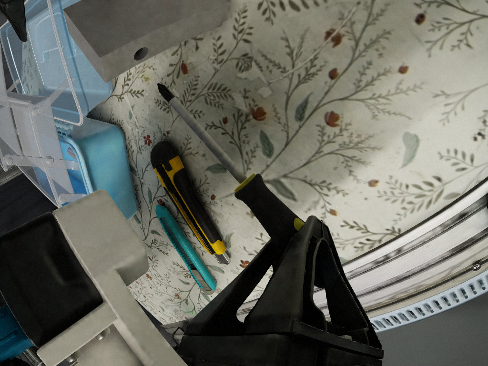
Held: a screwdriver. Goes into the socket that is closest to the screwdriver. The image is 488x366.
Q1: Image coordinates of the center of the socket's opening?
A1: (141, 53)
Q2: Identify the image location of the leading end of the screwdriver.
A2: (157, 83)
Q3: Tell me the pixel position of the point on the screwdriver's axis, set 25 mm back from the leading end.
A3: (183, 112)
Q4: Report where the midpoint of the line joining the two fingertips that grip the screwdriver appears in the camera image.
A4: (297, 235)
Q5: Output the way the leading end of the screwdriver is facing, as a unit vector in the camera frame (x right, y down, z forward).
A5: [-0.66, -0.75, -0.07]
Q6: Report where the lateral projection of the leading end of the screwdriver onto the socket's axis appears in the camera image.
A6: (162, 77)
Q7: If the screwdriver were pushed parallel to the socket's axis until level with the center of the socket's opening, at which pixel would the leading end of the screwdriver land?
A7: (136, 59)
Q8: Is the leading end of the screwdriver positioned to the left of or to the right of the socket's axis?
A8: left
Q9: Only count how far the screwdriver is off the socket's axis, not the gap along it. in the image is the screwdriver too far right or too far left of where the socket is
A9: too far left
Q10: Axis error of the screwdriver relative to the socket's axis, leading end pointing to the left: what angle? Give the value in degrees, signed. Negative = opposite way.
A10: 0
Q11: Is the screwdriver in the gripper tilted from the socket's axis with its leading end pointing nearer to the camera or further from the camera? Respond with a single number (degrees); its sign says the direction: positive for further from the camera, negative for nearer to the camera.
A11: -1
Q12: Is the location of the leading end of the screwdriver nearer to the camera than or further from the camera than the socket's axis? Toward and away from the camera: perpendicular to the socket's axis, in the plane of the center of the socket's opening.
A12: further
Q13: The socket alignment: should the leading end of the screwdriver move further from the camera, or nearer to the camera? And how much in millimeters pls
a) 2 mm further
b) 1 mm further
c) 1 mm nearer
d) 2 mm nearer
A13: d
